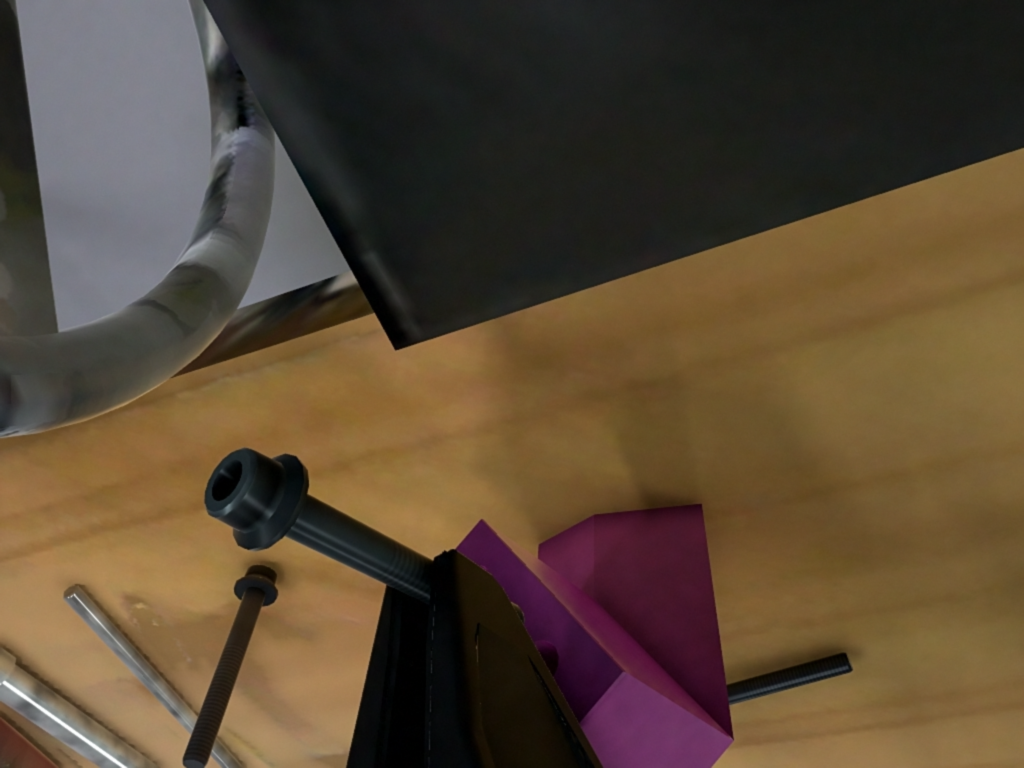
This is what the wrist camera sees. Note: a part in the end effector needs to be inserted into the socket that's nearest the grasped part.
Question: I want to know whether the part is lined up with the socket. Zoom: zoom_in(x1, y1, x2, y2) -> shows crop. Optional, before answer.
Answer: zoom_in(400, 548, 620, 768)
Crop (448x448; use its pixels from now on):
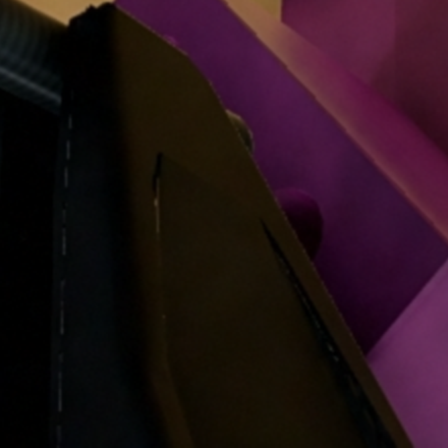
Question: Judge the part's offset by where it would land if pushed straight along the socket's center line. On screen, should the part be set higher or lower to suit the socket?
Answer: lower
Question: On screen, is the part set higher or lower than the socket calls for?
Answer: higher
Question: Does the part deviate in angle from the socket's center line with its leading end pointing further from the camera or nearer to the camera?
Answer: nearer
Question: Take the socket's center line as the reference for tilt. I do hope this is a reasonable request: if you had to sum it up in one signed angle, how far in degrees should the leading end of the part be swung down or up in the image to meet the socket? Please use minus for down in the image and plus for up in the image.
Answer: -3°
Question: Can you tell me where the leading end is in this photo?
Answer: (227, 153)
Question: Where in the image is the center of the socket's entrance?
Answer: (282, 234)
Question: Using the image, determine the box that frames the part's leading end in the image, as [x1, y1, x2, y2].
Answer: [197, 117, 258, 190]
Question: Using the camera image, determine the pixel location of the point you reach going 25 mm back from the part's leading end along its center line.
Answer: (14, 45)
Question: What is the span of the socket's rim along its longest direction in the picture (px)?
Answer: 97 px
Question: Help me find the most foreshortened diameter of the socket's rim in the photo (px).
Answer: 75 px
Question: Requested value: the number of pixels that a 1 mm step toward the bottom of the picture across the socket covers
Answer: 12.8
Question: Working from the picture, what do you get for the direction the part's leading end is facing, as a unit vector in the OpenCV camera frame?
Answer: [0.58, 0.48, 0.65]
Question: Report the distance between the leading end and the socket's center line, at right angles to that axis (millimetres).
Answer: 3.3 mm
